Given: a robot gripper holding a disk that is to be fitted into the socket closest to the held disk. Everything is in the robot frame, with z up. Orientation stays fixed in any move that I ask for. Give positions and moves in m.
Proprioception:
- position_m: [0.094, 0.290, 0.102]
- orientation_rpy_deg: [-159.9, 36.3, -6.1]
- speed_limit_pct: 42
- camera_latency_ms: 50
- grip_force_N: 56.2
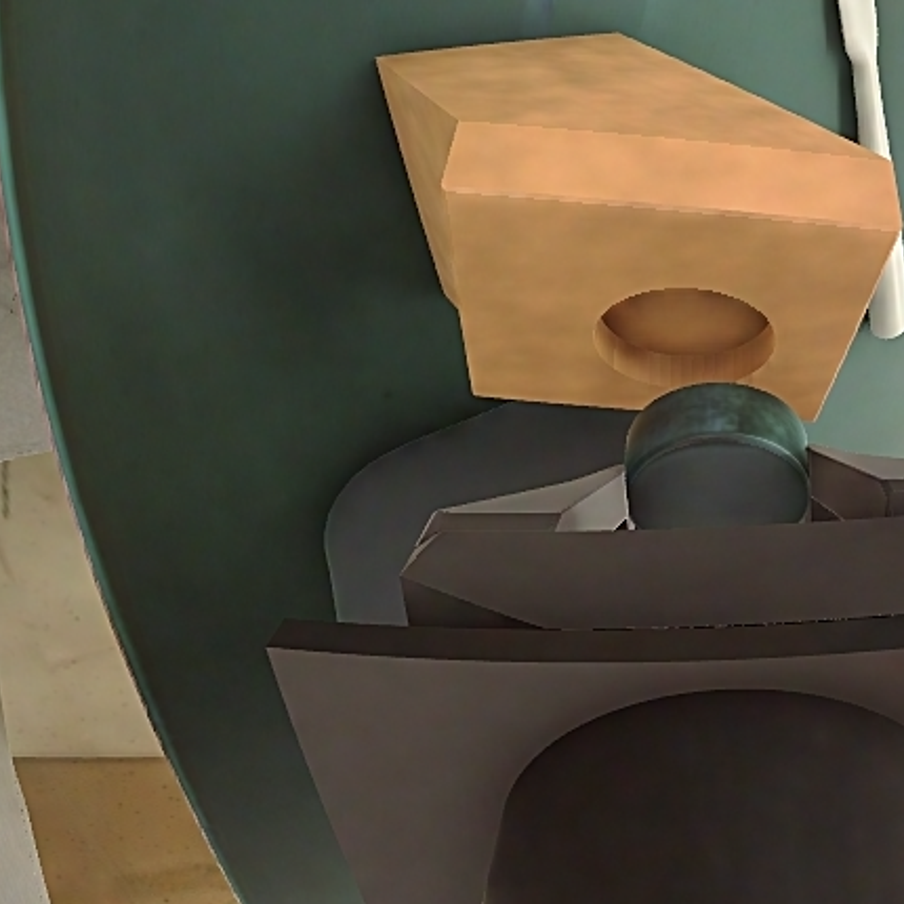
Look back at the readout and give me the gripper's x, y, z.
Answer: [0.094, 0.290, 0.102]
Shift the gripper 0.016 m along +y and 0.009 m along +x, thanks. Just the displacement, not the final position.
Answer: [0.009, 0.016, 0.000]
